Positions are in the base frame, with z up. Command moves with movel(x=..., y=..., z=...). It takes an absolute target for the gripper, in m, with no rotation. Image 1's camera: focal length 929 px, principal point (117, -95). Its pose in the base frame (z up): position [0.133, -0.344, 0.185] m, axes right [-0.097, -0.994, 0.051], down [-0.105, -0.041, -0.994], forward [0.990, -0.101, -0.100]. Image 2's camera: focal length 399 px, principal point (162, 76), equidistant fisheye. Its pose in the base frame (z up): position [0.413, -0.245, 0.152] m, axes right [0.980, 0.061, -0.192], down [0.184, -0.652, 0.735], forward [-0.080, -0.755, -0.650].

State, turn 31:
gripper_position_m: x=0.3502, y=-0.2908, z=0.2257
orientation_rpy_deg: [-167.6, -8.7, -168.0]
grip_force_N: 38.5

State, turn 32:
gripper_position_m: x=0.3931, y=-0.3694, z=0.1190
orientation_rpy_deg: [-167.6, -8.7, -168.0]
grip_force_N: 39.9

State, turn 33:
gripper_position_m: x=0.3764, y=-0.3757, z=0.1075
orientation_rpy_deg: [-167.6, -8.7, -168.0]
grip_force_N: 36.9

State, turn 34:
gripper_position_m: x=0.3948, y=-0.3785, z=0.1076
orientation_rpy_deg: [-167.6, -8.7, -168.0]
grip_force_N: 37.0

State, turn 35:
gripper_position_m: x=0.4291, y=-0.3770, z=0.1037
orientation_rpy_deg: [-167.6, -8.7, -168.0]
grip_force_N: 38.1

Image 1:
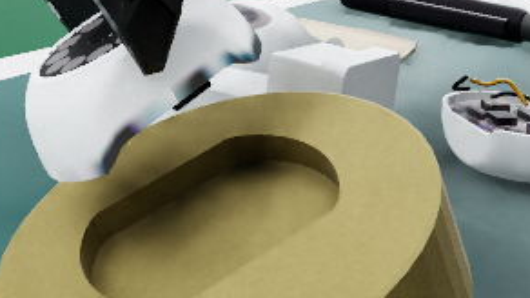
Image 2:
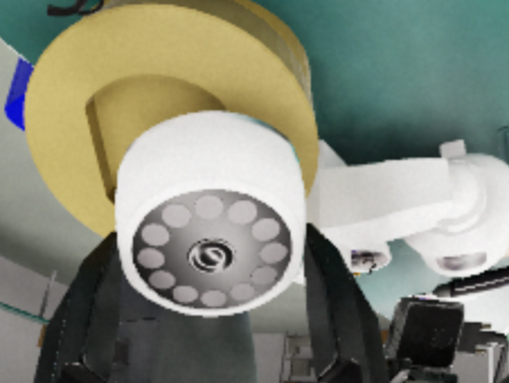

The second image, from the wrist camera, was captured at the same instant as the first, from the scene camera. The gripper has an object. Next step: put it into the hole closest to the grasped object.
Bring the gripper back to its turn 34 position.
movel(x=0.3948, y=-0.3785, z=0.1076)
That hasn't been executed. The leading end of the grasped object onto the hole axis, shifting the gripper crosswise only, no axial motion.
movel(x=0.4016, y=-0.3806, z=0.1025)
